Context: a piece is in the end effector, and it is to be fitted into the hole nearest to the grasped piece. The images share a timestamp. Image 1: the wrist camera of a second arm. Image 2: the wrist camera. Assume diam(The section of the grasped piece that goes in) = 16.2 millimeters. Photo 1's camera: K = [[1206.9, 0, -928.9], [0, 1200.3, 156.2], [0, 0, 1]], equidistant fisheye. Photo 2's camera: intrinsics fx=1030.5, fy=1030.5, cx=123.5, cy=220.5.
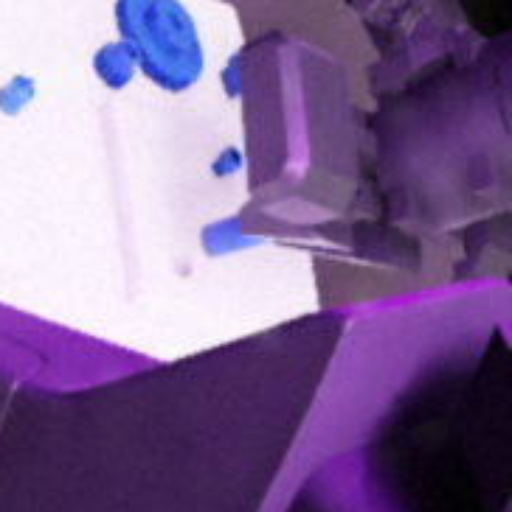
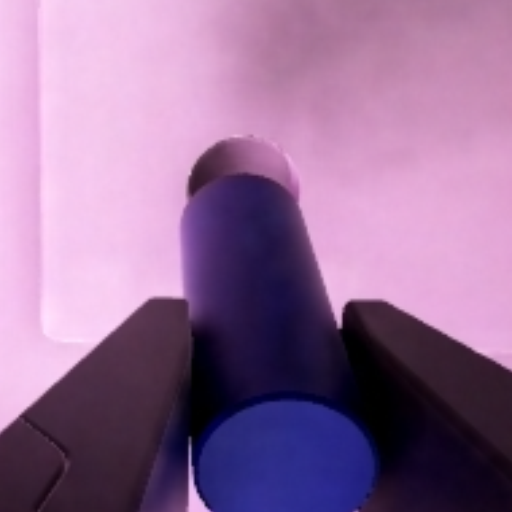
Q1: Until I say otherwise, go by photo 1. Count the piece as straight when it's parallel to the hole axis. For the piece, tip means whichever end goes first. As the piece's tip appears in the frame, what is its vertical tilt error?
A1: Tip tilted up
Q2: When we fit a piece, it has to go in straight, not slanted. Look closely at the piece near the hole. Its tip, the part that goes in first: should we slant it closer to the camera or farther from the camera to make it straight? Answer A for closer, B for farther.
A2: A
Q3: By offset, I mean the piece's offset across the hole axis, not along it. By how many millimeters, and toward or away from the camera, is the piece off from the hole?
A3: 2.0 mm toward the camera.
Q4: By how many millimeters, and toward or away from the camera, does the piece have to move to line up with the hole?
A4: 2.0 mm away from the camera.
